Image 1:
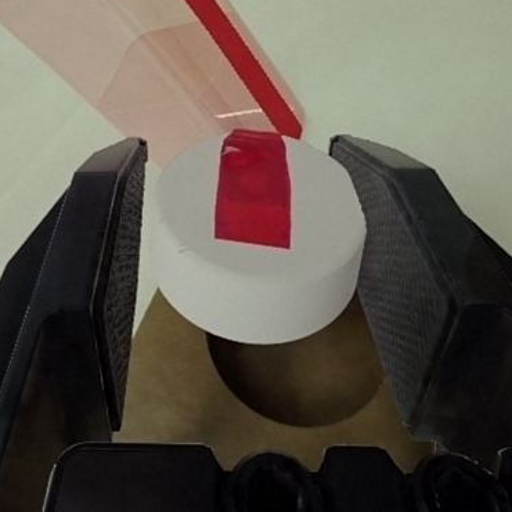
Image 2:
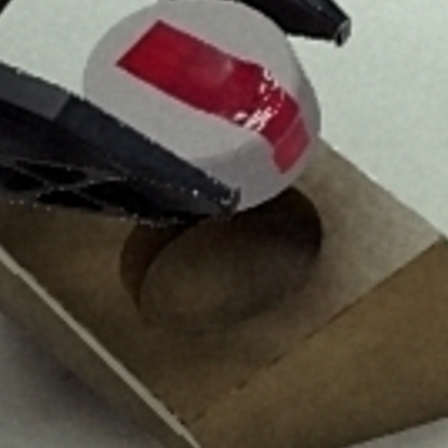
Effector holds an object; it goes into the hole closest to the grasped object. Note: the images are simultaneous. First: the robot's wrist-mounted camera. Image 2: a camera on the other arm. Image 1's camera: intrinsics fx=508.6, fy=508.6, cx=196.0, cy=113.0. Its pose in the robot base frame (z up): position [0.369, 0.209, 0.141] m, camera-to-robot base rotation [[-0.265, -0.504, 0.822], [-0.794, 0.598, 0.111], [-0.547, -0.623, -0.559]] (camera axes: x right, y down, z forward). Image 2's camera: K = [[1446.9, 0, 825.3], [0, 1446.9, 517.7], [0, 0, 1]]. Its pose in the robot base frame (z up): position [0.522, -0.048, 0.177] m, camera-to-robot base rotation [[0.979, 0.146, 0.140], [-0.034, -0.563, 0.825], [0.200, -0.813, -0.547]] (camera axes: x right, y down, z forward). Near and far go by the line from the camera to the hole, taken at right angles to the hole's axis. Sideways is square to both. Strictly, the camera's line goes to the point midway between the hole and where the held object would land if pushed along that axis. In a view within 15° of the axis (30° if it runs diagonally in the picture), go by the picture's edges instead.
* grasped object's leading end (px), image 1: (252, 246)
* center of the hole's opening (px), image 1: (296, 321)
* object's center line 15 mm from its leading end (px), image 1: (259, 190)
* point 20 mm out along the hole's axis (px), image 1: (301, 282)
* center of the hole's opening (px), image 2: (221, 249)
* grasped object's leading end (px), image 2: (212, 125)
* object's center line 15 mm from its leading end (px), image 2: (189, 75)
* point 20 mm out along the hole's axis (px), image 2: (181, 179)
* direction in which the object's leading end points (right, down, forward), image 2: [-0.11, 0.36, 0.92]
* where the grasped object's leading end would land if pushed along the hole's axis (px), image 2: (263, 222)
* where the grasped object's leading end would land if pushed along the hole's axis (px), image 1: (254, 304)
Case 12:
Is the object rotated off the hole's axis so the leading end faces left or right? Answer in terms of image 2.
left
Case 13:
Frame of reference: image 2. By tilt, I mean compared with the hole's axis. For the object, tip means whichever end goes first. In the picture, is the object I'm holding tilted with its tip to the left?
Yes
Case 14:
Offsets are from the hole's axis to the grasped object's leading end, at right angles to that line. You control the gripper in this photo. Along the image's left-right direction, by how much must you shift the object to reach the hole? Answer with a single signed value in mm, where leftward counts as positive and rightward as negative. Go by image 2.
+10.0 mm
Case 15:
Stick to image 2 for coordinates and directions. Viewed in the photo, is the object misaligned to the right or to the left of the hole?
Right
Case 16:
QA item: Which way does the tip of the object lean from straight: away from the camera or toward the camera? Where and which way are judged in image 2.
The tip leans 12° away from the camera.
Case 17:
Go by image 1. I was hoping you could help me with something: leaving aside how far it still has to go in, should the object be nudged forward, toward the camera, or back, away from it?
forward
